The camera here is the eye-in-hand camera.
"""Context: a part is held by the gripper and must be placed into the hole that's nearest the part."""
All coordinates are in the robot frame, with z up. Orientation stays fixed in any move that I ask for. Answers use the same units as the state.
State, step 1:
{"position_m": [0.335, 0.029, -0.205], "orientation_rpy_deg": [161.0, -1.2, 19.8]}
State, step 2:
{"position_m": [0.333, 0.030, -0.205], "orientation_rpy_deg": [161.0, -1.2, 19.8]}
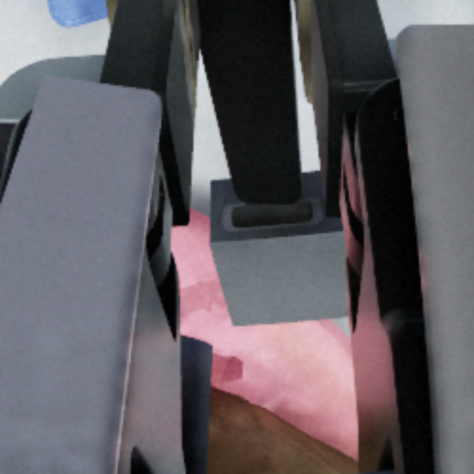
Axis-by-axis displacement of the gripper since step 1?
[-0.002, 0.001, 0.000]
